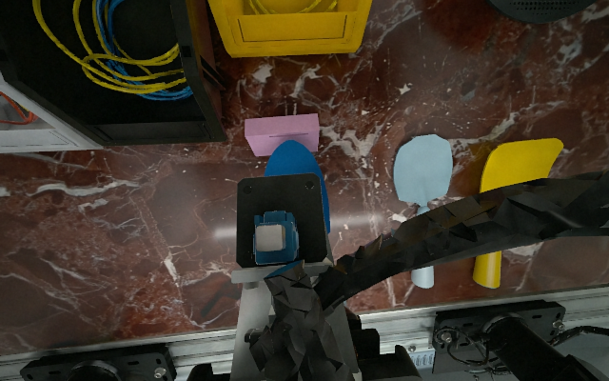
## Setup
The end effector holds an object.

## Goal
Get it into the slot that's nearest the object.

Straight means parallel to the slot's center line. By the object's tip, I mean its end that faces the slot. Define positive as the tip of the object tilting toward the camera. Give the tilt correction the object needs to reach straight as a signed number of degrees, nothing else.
-19
